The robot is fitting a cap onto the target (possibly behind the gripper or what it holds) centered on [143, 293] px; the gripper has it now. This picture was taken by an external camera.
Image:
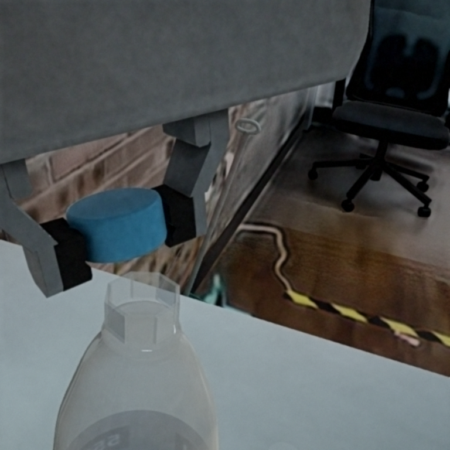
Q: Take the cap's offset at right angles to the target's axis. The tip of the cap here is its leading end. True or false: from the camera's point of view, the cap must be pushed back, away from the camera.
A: False
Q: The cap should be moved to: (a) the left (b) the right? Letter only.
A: b
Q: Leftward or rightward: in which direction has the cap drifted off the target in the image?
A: Leftward
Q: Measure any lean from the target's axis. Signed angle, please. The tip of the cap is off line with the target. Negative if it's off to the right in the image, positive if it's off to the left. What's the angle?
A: -12°
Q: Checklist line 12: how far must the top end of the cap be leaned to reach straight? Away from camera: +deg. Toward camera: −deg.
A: -9°
